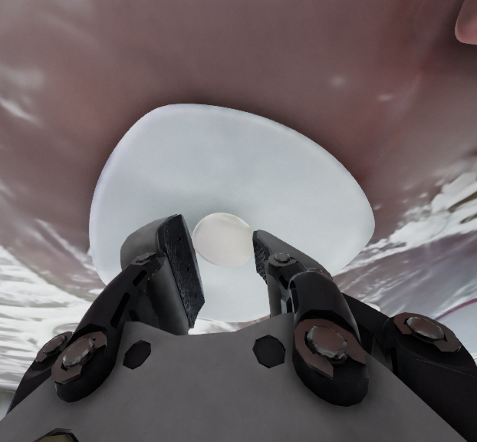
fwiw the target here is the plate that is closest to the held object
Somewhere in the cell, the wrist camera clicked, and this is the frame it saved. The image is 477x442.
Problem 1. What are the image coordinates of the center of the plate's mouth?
(221, 260)

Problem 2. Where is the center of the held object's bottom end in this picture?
(224, 239)

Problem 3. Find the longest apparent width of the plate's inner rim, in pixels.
252 px

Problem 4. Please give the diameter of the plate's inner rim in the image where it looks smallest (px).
181 px

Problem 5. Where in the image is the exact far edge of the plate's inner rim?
(225, 316)

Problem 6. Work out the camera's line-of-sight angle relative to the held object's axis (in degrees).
40°

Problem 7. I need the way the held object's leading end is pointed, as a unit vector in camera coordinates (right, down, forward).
[0.10, -0.56, 0.82]

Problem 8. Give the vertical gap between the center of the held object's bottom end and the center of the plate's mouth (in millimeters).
7 mm

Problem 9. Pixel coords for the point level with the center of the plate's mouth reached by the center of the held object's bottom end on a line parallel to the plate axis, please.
(224, 232)

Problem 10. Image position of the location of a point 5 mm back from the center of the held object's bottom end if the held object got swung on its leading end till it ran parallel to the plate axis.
(225, 245)

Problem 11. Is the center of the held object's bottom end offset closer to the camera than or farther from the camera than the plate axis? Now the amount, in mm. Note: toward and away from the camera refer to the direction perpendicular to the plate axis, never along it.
Closer, 28 mm

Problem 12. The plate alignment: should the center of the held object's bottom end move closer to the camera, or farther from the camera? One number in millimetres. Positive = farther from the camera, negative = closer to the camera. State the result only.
28

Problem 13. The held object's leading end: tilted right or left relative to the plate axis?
Right

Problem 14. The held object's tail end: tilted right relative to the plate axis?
No
